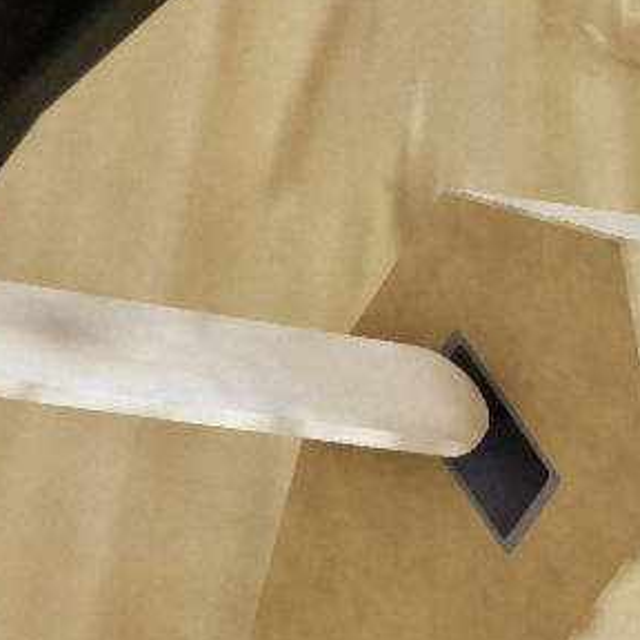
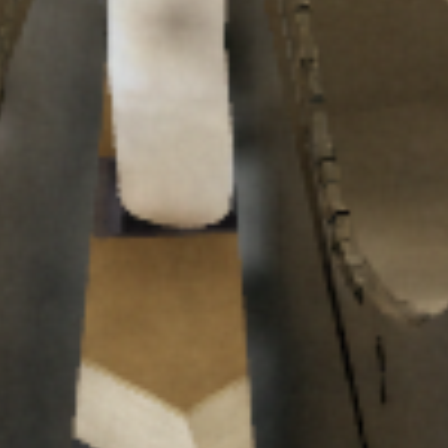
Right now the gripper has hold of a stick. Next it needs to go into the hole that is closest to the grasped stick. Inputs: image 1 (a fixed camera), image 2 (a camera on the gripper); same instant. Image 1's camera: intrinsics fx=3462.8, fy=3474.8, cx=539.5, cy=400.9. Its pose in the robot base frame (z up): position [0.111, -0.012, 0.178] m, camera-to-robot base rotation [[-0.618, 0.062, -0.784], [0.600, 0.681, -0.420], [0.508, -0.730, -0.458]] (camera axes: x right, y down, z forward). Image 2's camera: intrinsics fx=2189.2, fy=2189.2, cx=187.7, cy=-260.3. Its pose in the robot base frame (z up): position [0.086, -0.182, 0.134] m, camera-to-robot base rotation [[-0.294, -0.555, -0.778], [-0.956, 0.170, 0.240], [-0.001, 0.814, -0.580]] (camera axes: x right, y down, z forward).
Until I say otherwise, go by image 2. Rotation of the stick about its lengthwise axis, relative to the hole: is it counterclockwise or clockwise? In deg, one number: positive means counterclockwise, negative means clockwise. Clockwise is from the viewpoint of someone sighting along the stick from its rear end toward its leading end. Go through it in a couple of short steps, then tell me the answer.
Across its leading end, its midline runs from x=137, y=214 to x=215, y=221
Matched to the hole, that would run from x=137, y=217 to x=215, y=217
So it's rolled about 6° clockwise
So: -6

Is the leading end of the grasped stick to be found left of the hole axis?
Yes

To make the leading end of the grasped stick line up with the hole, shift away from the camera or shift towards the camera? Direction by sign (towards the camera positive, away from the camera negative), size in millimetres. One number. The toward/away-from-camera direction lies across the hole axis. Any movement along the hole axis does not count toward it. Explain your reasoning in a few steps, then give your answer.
Image 2: leading end at x=176, y=217, hole at x=185, y=193
Image 1: leading end at x=479, y=407, hole at x=481, y=440
Let g be the gap along the axis, d the offset away from image 2's camera, and s the offset to the right in image 2
s ≈ -1.4 mm
In image 2 it looks -1.9 mm out along the axis: 0.42 g + 0.91 d + 0.01 s = -1.9
In image 1 it looks 0.4 mm out along the axis: 0.73 g + 0.29 d + 0.62 s = 0.4
Solving: g = 3.1 mm, d = -3.5 mm
So: -3.5

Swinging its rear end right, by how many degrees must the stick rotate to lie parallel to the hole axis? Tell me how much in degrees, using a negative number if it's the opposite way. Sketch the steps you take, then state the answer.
Leading end at x=176, y=217
30 mm back along its center line: x=170, y=58
If it were straight, that would be at x=131, y=68
The difference has a component of 39.4 px right
At about 12.5 px/mm, that's 39.4 / 12.5 = 3.2 mm
Its rear end leans asin(3.2 / 30) = 6° that way, so its leading end points left
So: -6

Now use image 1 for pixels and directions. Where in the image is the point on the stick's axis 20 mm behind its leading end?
x=264, y=376

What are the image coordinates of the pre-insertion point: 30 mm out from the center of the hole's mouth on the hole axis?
x=177, y=417

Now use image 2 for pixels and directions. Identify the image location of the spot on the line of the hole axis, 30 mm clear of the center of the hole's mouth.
x=142, y=44

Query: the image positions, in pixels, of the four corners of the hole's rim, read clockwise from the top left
x=106, y=161, x=265, y=154, x=266, y=226, x=104, y=233

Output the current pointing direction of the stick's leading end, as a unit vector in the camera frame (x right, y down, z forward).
[0.01, 0.60, 0.80]

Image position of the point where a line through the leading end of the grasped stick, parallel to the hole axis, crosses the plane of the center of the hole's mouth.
x=180, y=231

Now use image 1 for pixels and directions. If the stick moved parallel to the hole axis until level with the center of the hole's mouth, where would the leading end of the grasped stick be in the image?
x=508, y=410

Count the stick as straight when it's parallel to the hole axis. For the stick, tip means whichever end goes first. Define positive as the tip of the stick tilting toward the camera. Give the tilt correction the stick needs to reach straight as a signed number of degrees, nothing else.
-5

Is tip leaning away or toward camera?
toward

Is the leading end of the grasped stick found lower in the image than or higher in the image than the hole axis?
Higher

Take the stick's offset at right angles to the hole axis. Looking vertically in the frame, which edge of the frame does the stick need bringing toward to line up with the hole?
The bottom edge
